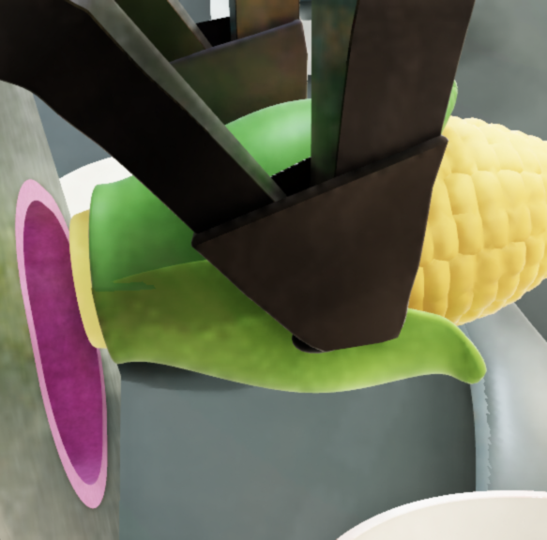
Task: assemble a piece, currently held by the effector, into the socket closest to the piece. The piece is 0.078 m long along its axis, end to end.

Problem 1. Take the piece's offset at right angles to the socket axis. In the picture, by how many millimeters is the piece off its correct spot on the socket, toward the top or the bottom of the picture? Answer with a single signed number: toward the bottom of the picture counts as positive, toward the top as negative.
-8.6 mm
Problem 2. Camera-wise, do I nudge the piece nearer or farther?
nearer
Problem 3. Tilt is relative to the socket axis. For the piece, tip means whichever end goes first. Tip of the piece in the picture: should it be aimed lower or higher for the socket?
lower
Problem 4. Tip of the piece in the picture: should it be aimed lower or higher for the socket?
lower
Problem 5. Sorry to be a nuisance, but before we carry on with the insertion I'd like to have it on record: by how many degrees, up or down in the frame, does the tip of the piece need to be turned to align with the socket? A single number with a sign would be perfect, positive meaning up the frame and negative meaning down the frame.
-3°
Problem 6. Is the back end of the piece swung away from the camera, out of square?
Yes
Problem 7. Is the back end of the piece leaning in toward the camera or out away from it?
away
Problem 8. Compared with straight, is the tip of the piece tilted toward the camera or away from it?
The tip is tilted 2° toward the camera.
